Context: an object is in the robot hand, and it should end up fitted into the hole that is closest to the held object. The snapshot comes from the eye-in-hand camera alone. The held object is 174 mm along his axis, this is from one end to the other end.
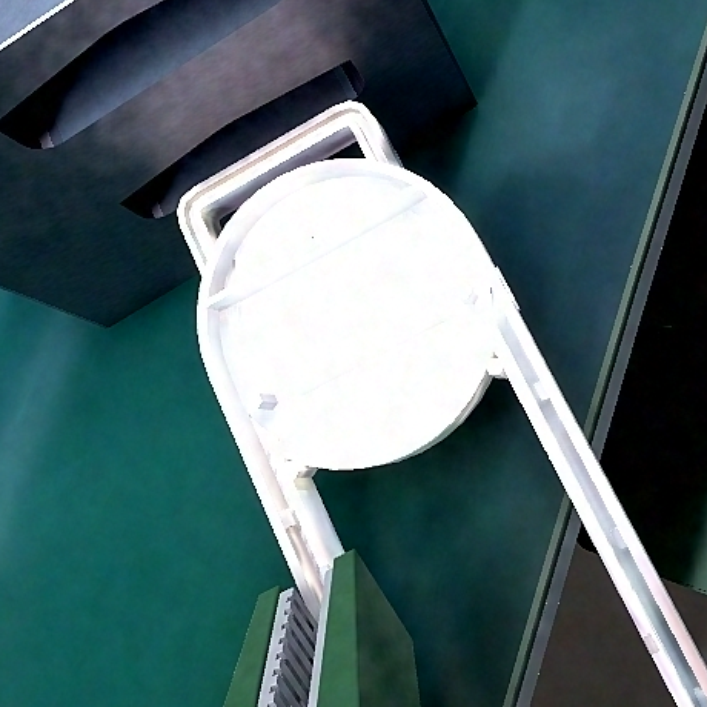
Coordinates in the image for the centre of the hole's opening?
x=242, y=142
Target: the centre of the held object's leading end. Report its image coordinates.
x=271, y=153
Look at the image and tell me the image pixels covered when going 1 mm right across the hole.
4.5
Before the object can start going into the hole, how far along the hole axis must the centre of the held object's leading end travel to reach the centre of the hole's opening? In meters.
0.006 m
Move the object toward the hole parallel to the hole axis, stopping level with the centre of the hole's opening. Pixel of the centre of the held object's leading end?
x=261, y=132
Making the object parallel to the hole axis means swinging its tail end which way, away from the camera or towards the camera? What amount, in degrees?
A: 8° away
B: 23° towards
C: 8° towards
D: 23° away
C
